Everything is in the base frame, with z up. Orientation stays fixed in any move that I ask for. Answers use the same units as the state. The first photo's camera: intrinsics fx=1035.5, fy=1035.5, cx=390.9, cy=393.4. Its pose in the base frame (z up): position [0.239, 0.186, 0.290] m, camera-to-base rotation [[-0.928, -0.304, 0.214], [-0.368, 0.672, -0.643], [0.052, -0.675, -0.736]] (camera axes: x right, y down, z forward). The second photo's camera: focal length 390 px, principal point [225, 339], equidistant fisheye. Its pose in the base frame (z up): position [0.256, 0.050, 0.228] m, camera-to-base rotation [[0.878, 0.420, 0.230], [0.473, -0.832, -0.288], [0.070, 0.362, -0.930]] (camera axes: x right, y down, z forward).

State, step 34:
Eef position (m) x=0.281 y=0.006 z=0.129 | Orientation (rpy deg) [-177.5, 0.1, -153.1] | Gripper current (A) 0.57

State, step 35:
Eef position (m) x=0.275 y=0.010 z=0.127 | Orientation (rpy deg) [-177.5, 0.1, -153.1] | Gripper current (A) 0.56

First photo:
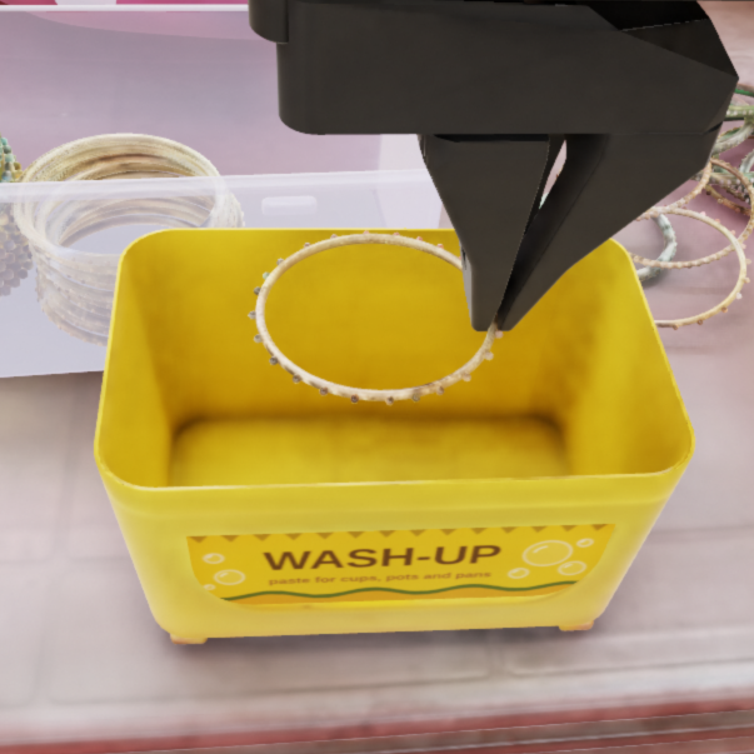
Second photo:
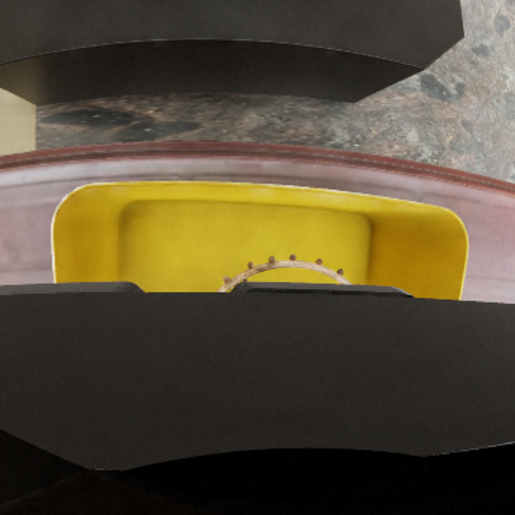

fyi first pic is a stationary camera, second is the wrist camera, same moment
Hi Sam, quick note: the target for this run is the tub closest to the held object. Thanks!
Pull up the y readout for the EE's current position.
0.010 m
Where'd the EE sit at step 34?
x=0.281 y=0.006 z=0.129
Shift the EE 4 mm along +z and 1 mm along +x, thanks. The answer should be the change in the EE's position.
x=0.001 y=0.000 z=0.004
